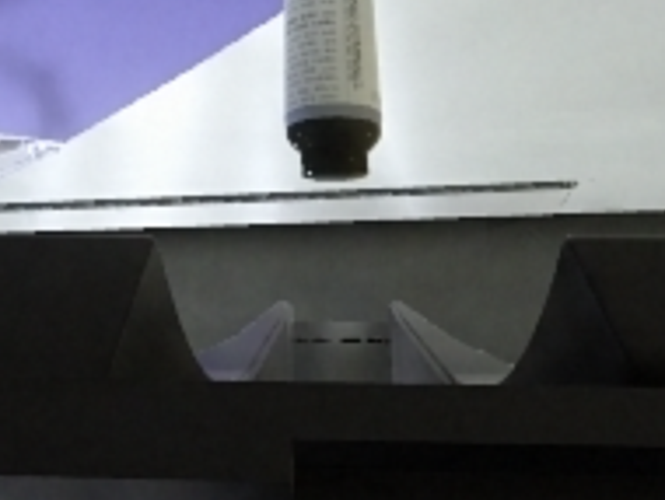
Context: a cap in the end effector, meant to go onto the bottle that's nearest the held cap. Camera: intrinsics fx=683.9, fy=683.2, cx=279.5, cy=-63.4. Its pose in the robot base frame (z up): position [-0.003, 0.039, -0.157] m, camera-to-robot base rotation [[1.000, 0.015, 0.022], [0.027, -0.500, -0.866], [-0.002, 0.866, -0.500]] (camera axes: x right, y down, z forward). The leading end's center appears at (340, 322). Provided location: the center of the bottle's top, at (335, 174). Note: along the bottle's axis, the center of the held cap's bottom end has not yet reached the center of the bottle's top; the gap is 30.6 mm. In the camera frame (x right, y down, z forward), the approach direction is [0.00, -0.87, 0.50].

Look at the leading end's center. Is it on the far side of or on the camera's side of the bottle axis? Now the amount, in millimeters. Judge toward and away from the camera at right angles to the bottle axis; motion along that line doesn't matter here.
Can't tell exactly from this view: somewhere between 11.0 mm to the camera's side and 7.0 mm to the far side. A closer look or another angle would help.
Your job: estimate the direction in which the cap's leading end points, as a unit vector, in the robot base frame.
[0.01, -0.01, -1.00]
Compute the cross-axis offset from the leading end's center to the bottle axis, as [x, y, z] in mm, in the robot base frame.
[0.2, -1.6, 0.0]
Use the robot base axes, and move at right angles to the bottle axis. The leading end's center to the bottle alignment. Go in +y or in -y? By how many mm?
Unclear from this view: somewhere between 15.0 mm -y and 1.0 mm +y. A closer look or another angle would help.
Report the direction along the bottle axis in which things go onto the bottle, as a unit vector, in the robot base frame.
[0.00, 0.00, -1.00]
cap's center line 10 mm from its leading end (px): (342, 378)
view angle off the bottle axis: 79°
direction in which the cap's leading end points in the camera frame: [0.01, -0.86, 0.51]
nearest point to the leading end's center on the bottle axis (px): (340, 322)
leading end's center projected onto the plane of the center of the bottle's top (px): (335, 173)
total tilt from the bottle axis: 1°
